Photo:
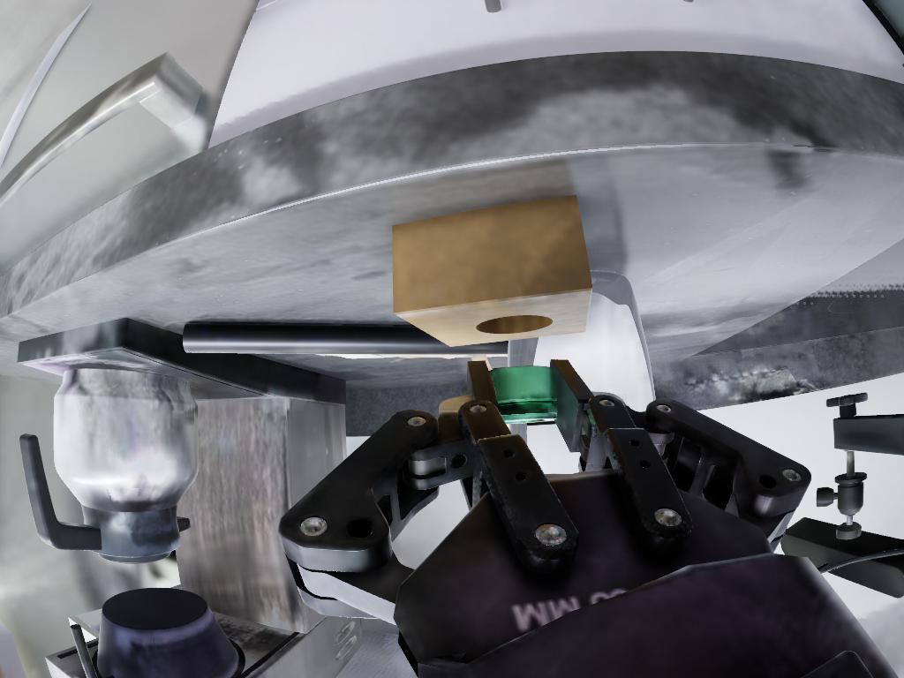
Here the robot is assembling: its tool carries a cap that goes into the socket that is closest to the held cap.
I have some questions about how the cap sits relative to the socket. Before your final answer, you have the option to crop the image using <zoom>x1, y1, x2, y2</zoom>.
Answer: <zoom>430, 270, 610, 450</zoom>
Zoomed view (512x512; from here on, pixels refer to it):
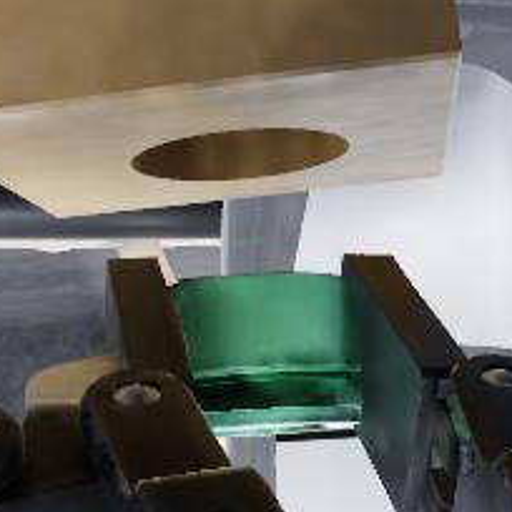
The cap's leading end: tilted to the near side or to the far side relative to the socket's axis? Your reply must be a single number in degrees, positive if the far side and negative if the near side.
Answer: 3
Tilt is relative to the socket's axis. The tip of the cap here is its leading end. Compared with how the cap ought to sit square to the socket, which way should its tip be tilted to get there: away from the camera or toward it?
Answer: Toward it
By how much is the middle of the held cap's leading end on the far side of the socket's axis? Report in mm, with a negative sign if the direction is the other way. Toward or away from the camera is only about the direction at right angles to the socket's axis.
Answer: -5.1
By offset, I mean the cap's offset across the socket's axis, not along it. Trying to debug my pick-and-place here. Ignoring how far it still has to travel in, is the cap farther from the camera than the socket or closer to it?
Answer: Closer
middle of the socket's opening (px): [240, 156]
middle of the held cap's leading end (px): [251, 290]
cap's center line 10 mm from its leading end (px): [255, 360]
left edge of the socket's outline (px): [131, 166]
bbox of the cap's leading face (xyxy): [144, 270, 356, 308]
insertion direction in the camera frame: [-0.05, -0.98, 0.20]
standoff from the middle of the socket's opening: 20.8 mm
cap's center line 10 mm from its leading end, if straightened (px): [256, 360]
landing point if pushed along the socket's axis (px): [239, 149]
